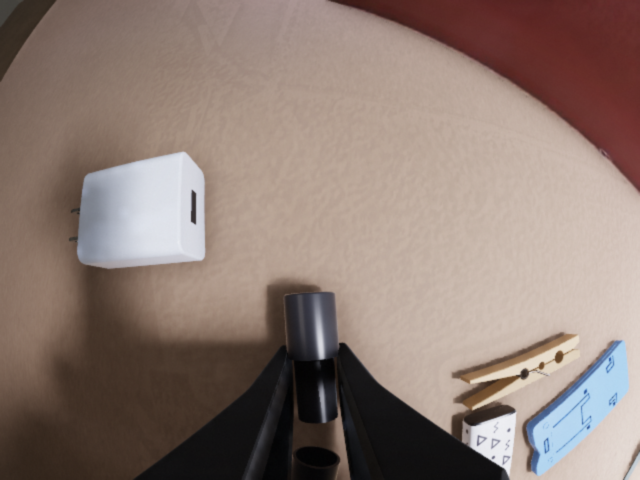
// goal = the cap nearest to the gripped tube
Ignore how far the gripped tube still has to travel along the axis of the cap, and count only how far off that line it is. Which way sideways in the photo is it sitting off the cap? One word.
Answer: left
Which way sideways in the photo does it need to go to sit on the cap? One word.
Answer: right
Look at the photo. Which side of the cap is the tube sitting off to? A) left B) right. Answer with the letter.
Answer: A
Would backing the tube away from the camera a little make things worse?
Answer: No
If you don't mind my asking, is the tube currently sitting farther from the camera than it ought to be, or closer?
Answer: closer
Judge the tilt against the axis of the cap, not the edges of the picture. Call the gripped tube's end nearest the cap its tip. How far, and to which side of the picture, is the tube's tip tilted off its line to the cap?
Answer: 13° to the right
